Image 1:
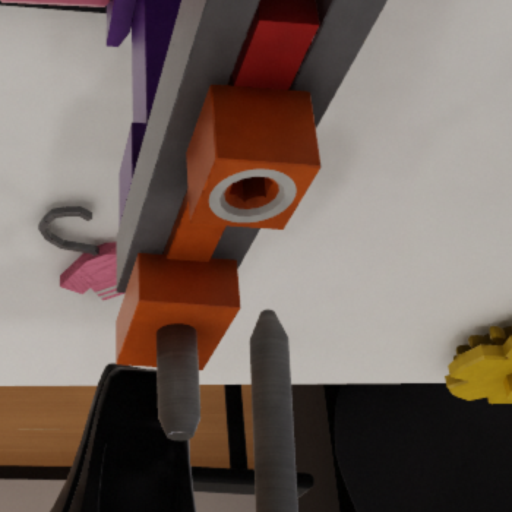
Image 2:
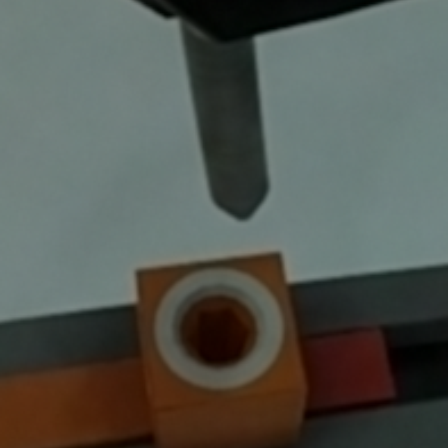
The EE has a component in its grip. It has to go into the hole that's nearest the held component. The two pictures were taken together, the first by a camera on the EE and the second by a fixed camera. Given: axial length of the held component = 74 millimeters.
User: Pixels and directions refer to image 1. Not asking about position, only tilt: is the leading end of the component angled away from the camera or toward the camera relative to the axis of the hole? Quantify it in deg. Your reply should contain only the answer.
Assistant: 7° toward
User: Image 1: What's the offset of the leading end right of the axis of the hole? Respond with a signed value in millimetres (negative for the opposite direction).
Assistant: 0.7
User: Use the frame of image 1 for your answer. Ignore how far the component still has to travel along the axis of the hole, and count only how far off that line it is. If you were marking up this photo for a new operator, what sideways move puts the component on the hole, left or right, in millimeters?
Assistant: Left, 0.7 mm
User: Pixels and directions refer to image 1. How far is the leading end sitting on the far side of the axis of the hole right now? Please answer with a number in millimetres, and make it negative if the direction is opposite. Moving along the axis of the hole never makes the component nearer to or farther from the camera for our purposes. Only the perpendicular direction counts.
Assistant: -1.7
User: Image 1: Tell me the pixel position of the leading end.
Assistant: (267, 310)
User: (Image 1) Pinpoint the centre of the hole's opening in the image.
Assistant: (251, 197)
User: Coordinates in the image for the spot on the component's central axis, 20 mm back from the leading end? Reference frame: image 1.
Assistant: (273, 430)
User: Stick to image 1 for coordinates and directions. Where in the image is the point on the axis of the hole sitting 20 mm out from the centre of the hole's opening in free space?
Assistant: (261, 292)
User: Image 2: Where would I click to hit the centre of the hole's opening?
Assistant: (219, 327)
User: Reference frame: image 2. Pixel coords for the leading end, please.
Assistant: (243, 213)
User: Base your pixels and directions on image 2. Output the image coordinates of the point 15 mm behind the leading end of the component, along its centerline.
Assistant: (230, 128)
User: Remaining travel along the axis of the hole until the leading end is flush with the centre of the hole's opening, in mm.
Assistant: 24.6 mm
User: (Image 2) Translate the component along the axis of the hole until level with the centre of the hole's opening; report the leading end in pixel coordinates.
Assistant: (235, 325)
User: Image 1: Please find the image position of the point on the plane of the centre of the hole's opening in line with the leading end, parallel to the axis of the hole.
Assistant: (255, 190)
